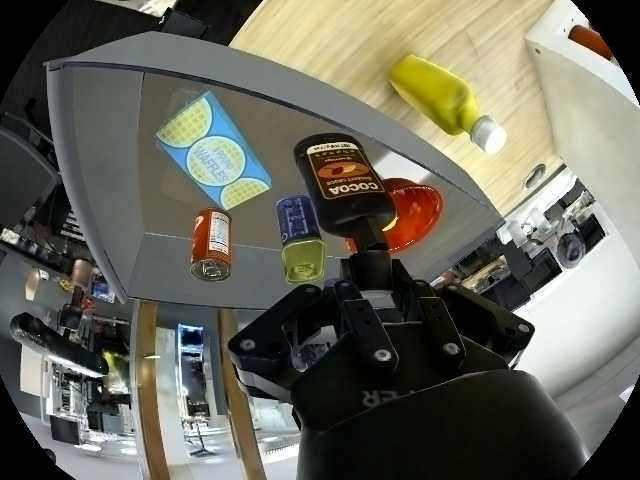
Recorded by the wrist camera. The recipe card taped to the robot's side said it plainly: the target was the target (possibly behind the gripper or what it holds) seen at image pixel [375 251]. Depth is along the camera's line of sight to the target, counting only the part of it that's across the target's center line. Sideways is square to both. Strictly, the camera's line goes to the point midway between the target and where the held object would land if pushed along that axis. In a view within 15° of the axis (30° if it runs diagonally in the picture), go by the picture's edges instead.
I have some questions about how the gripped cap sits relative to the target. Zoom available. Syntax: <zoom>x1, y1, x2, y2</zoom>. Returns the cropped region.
<zoom>310, 190, 410, 290</zoom>
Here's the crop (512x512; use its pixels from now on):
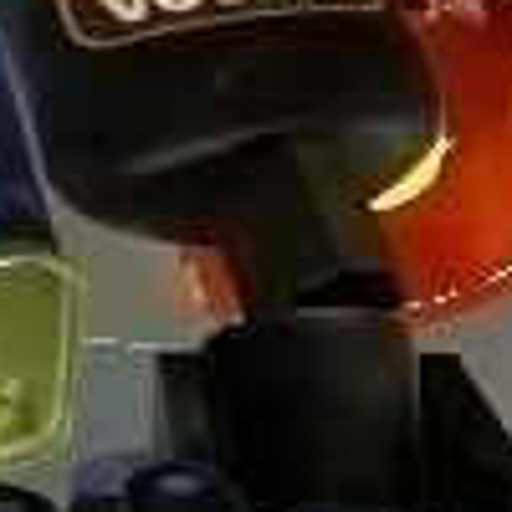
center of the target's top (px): (334, 315)
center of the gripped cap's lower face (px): (307, 345)
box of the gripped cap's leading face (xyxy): [200, 304, 415, 380]
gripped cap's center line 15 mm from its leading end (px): (312, 450)
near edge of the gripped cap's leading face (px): (285, 307)
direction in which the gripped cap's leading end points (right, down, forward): [0.03, -0.91, 0.41]
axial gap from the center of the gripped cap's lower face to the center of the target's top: 6.1 mm
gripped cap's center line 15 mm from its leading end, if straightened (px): (344, 438)
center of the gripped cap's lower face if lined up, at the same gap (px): (348, 350)
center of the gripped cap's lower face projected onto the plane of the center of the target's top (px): (293, 310)
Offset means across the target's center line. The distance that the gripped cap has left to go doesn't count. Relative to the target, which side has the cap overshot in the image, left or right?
Left
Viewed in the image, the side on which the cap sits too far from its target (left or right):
Left
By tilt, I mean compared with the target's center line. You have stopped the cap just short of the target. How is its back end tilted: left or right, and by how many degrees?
Left, 18°
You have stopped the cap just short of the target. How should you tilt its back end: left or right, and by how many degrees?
Right, 18°
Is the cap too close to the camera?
Yes.
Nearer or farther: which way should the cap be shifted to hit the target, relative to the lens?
Farther
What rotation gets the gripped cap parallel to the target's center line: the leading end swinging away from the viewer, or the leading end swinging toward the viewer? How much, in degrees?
6 degrees away
